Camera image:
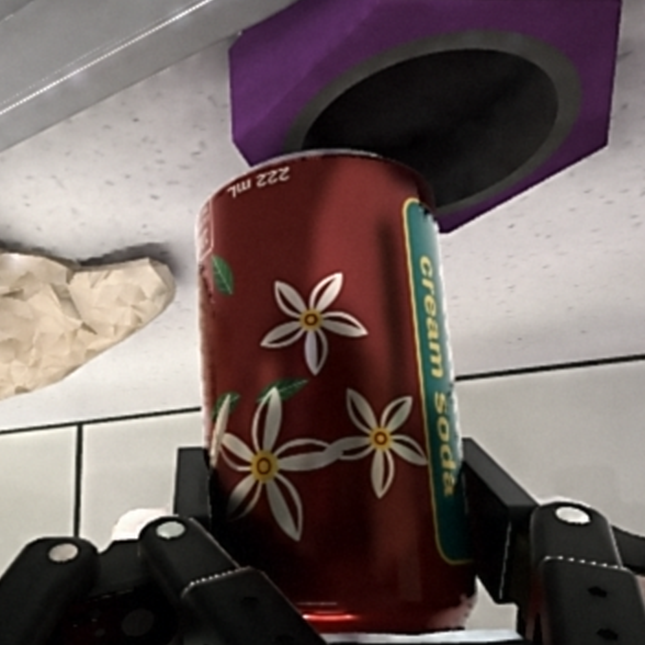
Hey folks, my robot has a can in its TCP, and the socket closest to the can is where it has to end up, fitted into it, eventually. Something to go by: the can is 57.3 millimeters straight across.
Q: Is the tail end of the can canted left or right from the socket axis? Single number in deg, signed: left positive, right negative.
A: +1
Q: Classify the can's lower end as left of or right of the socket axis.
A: Left
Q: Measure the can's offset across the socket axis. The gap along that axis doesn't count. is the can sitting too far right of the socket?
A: no
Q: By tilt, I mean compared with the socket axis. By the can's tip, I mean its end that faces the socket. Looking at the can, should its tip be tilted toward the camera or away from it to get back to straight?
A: away
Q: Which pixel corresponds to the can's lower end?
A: [309, 200]
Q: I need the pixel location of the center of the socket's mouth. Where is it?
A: [421, 145]
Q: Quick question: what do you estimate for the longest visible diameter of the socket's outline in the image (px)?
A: 266 px
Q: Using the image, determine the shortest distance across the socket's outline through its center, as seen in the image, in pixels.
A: 150 px
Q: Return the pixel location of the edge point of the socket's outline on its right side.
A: [556, 118]
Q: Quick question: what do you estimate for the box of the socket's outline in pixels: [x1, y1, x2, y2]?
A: [300, 48, 558, 214]
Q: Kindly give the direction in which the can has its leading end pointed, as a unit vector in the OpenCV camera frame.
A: [-0.03, -0.98, 0.20]
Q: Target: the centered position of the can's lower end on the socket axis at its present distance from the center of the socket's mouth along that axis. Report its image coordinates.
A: [427, 183]
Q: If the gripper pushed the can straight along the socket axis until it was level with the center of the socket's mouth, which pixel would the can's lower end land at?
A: [306, 163]
